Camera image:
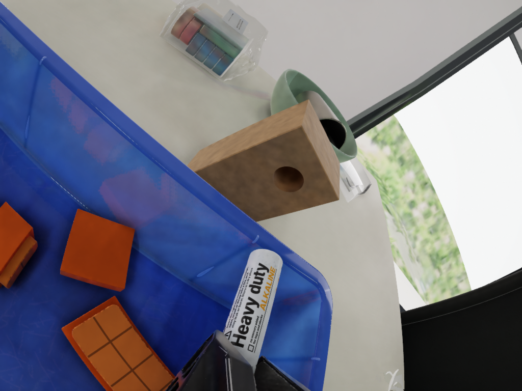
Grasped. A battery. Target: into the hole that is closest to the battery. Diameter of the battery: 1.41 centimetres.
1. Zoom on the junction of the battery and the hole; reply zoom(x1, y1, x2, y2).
zoom(130, 81, 440, 391)
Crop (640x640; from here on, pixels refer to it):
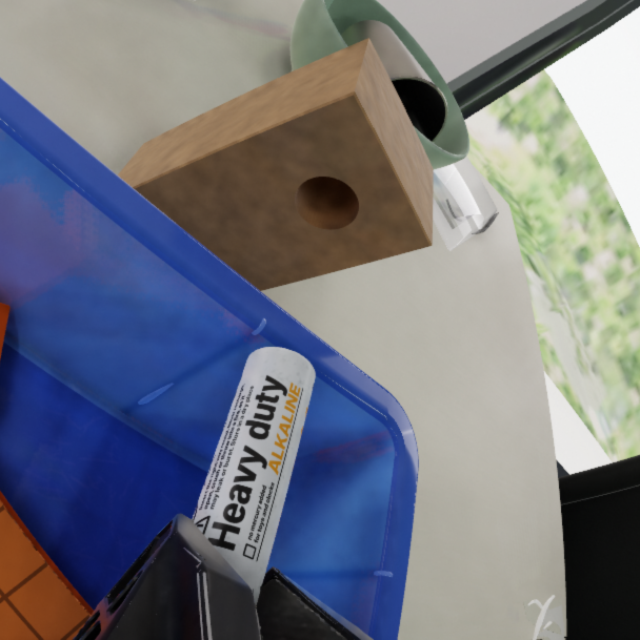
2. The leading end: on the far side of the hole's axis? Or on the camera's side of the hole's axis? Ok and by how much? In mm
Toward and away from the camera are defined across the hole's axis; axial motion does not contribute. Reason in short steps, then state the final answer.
Leading end at (281, 366), hole at (326, 203)
Gap along the axis ≈ 49.5 mm
Pushed straight in, it lands at (324, 217)
Its miss has a component of 14.0 px away from the camera
Scale that way ≈ 3.0 px/mm
Offset = 14.0 / 3.0 = 4.7 mm
Answer: 4.7 mm to the far side
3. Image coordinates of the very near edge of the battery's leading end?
(287, 346)
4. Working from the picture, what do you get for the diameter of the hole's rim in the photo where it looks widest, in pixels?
65
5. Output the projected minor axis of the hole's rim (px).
52
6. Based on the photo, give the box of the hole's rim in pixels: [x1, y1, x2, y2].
[294, 176, 358, 229]
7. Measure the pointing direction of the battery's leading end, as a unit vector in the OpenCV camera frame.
[0.24, -0.63, 0.74]
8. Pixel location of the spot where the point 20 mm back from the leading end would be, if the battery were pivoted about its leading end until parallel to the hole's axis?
(256, 452)
